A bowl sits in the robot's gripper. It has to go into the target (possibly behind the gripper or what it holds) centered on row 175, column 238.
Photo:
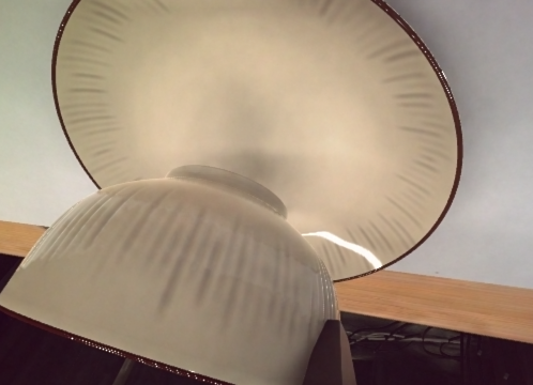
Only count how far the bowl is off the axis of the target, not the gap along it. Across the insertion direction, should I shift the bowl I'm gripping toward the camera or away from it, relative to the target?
I should shift it toward the camera.

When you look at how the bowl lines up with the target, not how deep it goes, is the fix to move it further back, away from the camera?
No

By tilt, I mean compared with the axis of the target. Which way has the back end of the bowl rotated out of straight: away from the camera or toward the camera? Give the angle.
Away from the camera, 18.2°

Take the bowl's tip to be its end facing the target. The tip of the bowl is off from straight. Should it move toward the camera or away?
away
